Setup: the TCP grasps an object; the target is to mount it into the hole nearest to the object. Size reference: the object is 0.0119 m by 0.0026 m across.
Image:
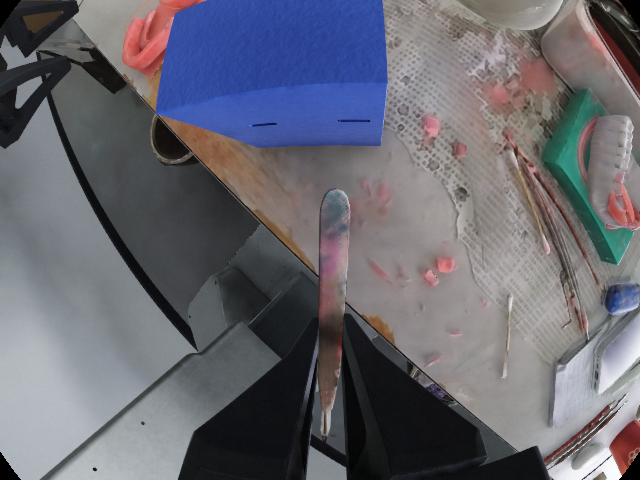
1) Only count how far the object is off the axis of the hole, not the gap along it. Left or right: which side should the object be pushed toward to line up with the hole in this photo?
right
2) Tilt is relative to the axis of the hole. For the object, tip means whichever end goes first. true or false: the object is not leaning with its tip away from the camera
false
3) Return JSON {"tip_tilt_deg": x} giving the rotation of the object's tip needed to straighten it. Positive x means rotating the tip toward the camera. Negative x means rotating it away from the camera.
{"tip_tilt_deg": 2.2}
